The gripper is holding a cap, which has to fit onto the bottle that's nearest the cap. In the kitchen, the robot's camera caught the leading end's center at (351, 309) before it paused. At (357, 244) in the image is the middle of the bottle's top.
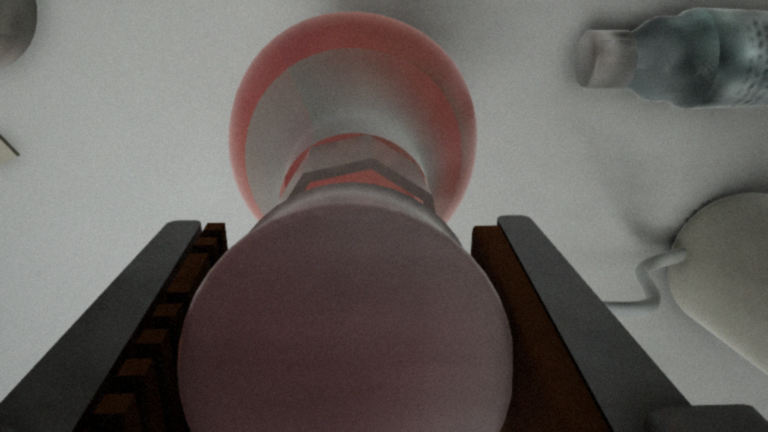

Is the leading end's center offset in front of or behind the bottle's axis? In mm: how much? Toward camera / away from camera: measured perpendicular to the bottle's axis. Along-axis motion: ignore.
behind, 5.0 mm

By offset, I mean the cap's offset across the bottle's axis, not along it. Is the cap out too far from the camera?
Yes

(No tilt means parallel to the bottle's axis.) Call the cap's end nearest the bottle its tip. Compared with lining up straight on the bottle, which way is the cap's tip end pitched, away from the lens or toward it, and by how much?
Away from the lens, 12.1°

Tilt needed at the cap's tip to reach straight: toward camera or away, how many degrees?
Toward, 12.1°

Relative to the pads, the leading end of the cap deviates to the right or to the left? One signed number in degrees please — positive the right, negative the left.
0.0

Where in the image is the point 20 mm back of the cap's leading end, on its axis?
(348, 364)

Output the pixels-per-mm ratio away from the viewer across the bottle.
6.9

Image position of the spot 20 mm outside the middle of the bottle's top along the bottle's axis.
(360, 309)

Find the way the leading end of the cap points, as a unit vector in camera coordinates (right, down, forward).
[-0.04, -0.09, 1.00]

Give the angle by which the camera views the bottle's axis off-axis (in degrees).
20.1°

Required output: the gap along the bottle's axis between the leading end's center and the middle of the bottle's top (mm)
9.8 mm

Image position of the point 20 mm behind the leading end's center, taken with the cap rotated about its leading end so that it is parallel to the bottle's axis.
(353, 407)

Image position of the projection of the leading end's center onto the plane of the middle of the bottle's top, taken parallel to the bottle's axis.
(351, 278)
